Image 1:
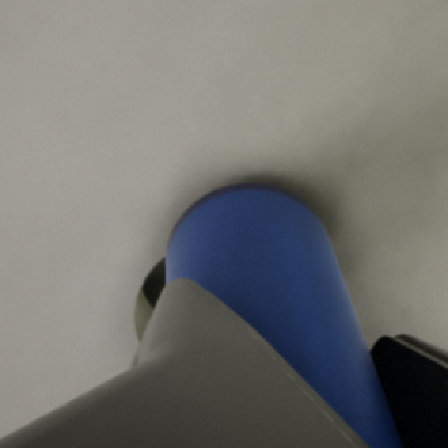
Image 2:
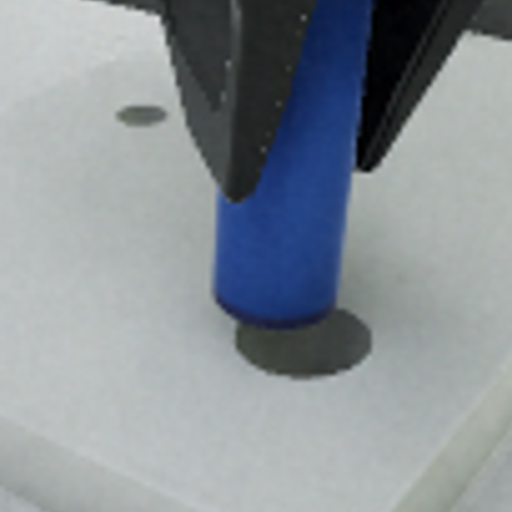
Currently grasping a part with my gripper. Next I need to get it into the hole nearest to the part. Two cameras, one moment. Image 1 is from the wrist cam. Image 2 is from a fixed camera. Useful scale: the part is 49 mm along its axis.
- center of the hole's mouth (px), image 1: (220, 315)
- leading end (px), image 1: (249, 257)
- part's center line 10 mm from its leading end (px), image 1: (257, 305)
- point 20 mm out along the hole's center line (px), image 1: (234, 413)
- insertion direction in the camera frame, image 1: [-0.20, -0.32, 0.93]
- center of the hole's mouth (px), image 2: (303, 337)
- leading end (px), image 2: (274, 294)
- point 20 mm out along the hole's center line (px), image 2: (306, 190)
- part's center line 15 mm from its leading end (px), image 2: (282, 192)
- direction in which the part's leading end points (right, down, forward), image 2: [-0.10, 0.90, 0.42]
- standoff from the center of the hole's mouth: 2.0 mm
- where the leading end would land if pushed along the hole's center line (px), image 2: (274, 308)
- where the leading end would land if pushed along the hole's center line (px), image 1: (247, 250)

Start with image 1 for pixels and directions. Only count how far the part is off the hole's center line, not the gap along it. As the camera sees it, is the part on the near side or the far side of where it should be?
the near side

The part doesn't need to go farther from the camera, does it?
Yes, it does.

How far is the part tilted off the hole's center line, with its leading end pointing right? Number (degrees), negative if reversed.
1

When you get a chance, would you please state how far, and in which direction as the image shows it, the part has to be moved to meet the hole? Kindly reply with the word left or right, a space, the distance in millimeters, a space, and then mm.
left 3.8 mm

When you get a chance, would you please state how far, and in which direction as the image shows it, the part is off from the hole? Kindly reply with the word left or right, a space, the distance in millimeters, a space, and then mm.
right 3.8 mm

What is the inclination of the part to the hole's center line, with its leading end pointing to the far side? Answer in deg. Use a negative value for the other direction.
-5

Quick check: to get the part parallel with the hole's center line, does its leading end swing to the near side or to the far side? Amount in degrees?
5° to the far side
